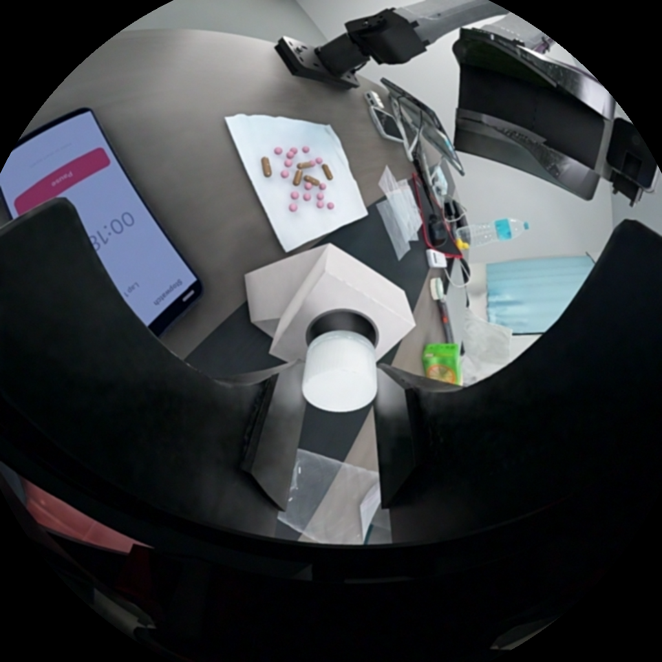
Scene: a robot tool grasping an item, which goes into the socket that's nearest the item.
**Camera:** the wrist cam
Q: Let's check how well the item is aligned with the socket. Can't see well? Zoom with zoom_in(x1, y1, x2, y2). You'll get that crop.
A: zoom_in(280, 290, 420, 430)
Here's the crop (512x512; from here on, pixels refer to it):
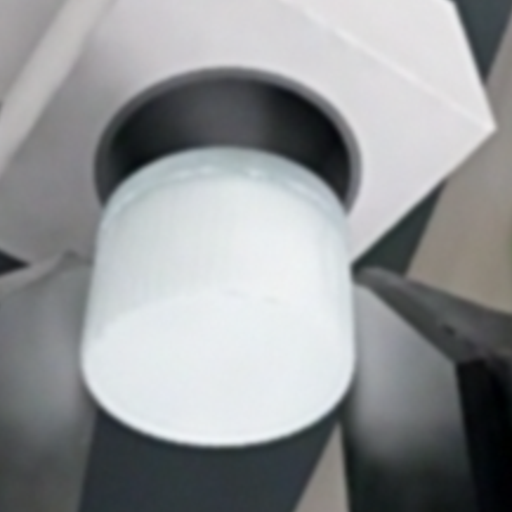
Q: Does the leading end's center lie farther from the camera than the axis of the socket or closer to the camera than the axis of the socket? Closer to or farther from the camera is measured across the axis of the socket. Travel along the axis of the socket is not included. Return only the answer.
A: farther
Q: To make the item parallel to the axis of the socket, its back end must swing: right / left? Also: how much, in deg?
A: left, 0.1°
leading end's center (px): (223, 243)
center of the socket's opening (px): (227, 179)
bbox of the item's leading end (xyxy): [98, 148, 348, 321]
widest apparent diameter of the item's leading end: 250 px
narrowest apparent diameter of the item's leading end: 173 px
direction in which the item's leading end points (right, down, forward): [0.06, -0.66, 0.75]
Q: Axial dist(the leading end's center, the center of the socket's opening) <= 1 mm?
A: no
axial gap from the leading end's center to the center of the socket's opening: 0.83 cm
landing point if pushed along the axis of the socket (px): (224, 198)
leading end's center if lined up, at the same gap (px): (225, 224)
